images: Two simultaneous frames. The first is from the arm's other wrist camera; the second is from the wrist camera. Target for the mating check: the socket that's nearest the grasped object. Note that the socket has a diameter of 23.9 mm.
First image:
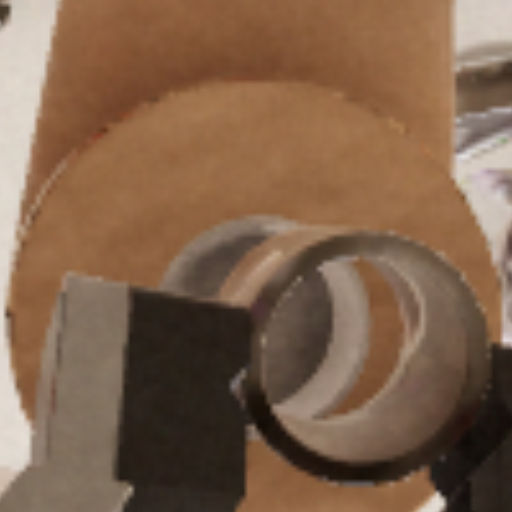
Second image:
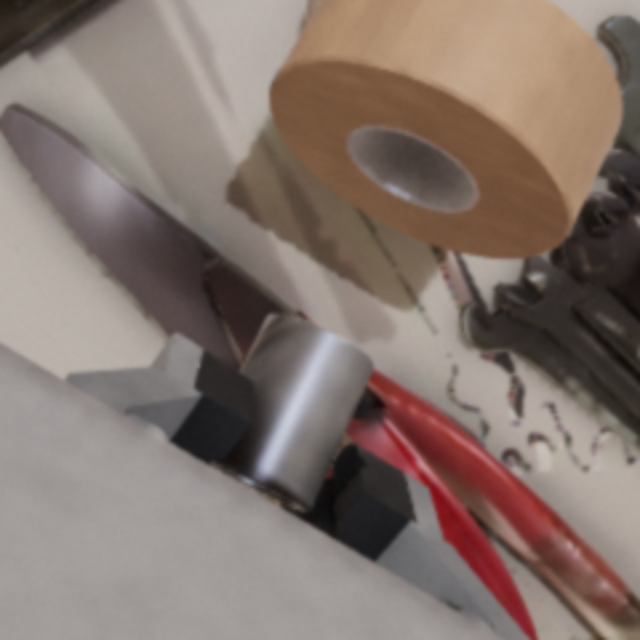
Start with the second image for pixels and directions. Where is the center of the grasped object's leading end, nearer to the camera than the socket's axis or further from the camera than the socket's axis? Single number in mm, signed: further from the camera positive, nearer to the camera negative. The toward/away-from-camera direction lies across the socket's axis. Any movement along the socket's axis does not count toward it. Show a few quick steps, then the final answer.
Leading end at (320, 340), socket at (411, 170)
Gap along the axis ≈ 34.5 mm
Pushed straight in, it lands at (410, 176)
Its miss has a component of 4.9 px further from the camera
Scale that way ≈ 2.42 px/mm
Offset = 4.9 / 2.42 = 2.0 mm
=> +2.0
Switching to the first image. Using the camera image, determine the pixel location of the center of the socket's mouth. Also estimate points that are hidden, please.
(261, 328)
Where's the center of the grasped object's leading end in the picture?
(317, 332)
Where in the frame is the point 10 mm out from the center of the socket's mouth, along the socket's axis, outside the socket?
(277, 334)
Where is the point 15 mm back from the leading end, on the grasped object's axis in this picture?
(343, 347)
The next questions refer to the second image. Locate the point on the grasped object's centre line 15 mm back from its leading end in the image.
(283, 420)
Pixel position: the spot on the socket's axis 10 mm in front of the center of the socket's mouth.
(385, 217)
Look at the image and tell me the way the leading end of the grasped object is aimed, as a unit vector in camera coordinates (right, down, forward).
[0.43, -0.87, 0.25]
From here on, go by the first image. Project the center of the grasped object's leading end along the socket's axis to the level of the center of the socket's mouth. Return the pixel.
(257, 311)
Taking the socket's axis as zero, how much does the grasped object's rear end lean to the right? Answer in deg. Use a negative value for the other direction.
-3
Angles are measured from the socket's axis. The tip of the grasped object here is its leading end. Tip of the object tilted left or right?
Right
